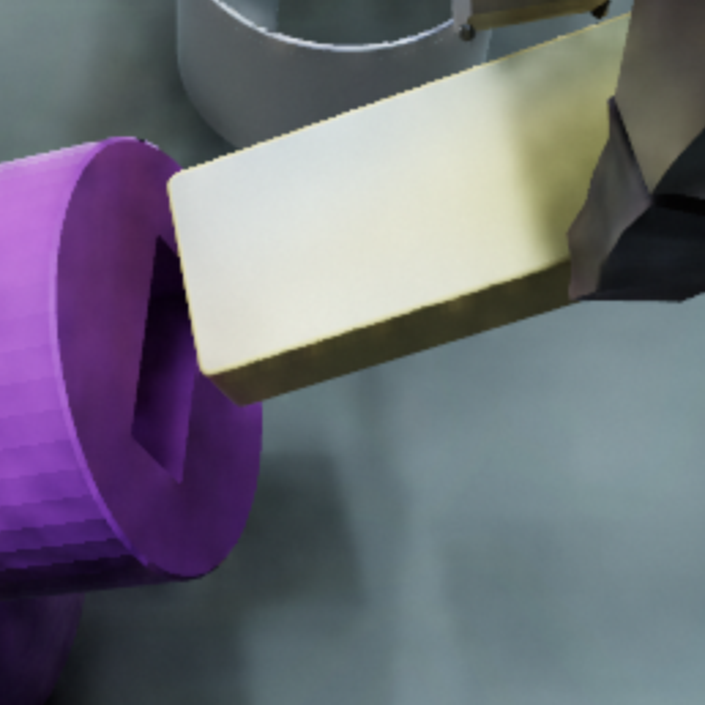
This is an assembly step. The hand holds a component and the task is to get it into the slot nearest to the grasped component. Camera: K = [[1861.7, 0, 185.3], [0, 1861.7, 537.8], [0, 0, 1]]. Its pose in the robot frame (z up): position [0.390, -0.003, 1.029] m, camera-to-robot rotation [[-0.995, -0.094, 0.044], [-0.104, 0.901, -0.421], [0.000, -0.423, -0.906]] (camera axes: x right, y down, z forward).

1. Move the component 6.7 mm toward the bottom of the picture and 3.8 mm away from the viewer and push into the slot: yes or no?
No. Swing the component's tail end 8° toward the bottom of the picture and 10° toward the viewer, pivoting on its leading end. Twist it 10° clockwise, as seen from its tail end. Then make that move, and push it straight in.
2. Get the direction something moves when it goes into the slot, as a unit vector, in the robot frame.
[0.89, 0.00, -0.45]
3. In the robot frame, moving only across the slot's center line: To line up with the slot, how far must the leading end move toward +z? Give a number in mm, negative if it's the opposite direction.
-6.2
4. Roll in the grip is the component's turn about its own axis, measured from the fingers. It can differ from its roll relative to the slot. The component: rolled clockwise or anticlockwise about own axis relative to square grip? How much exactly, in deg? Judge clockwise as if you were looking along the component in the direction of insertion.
anticlockwise, 5°
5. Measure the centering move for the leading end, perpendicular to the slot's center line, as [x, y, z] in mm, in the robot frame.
[-3.1, 3.3, -6.2]
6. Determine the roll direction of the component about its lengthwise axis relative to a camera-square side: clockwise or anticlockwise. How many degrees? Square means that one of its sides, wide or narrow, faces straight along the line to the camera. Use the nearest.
clockwise, 29°
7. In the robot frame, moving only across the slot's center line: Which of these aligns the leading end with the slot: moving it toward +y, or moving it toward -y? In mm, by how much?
+y, 3.3 mm
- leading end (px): x=199, y=293
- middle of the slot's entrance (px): x=169, y=358
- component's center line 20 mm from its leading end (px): x=366, y=238
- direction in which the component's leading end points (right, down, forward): [-0.92, 0.27, 0.30]
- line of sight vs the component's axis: 75°
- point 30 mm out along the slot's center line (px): x=411, y=317
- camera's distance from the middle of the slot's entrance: 21.8 cm
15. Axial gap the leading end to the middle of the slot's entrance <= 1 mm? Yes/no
no
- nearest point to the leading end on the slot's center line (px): x=223, y=349
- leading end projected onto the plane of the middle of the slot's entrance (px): x=144, y=303
